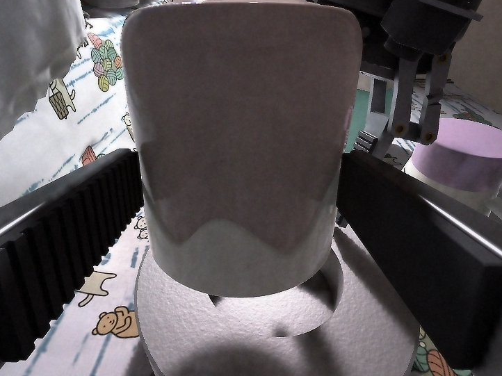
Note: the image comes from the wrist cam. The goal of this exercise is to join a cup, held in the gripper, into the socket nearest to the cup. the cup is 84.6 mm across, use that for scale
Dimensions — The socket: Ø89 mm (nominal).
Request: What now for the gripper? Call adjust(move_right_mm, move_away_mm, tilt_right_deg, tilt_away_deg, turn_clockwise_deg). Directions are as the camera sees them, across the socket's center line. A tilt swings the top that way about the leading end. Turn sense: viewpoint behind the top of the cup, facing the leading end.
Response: adjust(18.6, 20.6, 1, -11, 0)
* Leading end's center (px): [240, 228]
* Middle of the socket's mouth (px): [271, 265]
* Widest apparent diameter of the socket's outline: 142 px
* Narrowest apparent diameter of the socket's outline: 118 px
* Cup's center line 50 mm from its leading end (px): [240, 128]
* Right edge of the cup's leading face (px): [329, 234]
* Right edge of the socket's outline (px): [342, 271]
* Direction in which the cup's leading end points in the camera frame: [0.00, 0.91, 0.42]
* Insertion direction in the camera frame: [0.00, 0.81, 0.59]
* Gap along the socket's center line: 53.3 mm
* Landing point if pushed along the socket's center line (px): [240, 291]
